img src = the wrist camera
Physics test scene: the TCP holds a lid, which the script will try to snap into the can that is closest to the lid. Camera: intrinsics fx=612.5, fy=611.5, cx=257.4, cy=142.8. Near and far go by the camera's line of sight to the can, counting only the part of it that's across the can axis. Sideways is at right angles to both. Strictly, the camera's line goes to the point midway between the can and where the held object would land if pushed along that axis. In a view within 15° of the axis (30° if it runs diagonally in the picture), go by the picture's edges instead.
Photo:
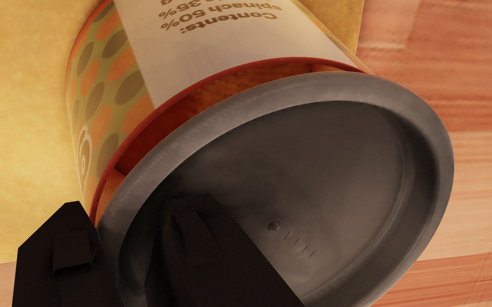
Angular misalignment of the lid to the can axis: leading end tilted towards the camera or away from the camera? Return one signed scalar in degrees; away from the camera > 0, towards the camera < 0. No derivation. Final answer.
-4.9
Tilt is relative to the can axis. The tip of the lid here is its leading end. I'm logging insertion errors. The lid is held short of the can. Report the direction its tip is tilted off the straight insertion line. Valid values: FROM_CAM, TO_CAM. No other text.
TO_CAM
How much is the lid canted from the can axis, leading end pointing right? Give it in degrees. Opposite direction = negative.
-1.3
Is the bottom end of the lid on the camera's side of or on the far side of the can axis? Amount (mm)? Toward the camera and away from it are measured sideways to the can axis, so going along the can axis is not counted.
1.5 mm to the camera's side
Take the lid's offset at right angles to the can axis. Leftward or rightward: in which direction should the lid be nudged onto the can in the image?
Leftward
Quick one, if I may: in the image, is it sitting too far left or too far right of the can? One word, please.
right
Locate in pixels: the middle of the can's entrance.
(266, 215)
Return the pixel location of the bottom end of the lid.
(272, 219)
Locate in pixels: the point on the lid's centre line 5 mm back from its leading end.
(283, 238)
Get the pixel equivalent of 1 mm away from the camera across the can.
3.9
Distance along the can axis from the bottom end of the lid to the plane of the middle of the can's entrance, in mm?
3.2 mm
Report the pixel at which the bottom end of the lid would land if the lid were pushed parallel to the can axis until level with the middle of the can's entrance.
(266, 208)
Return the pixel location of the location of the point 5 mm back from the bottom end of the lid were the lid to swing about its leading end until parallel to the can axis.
(282, 237)
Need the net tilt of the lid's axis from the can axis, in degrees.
5.0
